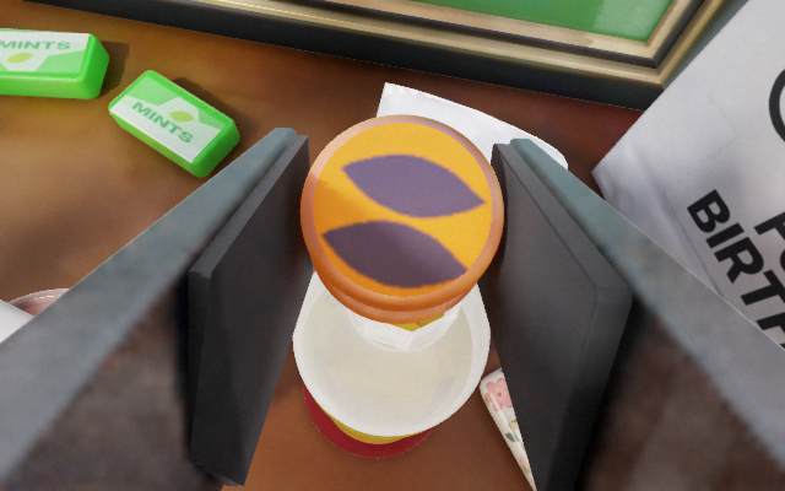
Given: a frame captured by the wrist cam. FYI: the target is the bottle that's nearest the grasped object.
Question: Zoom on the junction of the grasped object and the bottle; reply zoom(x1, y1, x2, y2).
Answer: zoom(260, 150, 530, 420)
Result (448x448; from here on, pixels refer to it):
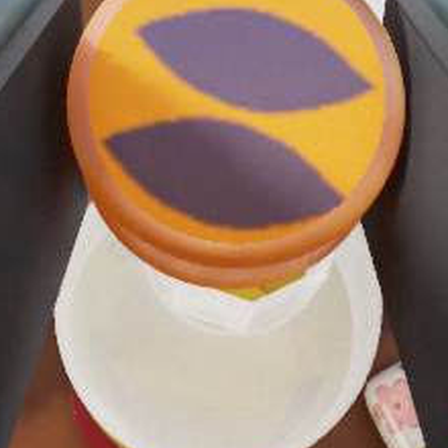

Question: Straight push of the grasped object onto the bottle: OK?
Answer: No. Swing the grasped object's top 10.1 degrees away from the camera, pivoting on its bottom. Move the grasped object 0.004 m right and 0.002 m towards the camera. Then push it straight on.

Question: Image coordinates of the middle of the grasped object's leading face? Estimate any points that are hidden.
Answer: (230, 140)

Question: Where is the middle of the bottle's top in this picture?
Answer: (244, 206)

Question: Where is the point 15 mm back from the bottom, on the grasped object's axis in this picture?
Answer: (235, 107)

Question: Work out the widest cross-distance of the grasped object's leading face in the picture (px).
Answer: 294 px

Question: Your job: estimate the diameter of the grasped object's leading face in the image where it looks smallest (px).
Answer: 286 px

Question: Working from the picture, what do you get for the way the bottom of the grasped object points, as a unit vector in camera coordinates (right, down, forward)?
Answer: [-0.02, 0.19, 0.98]

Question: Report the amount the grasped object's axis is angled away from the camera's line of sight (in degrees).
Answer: 12.4 degrees

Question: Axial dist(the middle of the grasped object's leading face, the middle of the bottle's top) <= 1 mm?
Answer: no

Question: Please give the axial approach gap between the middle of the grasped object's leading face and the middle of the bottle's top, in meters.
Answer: 0.017 m

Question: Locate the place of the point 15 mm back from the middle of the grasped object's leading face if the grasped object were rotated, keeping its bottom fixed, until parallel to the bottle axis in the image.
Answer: (241, 83)

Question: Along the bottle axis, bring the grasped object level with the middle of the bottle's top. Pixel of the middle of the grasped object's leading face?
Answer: (221, 188)

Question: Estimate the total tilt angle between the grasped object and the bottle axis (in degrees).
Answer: 10.1 degrees
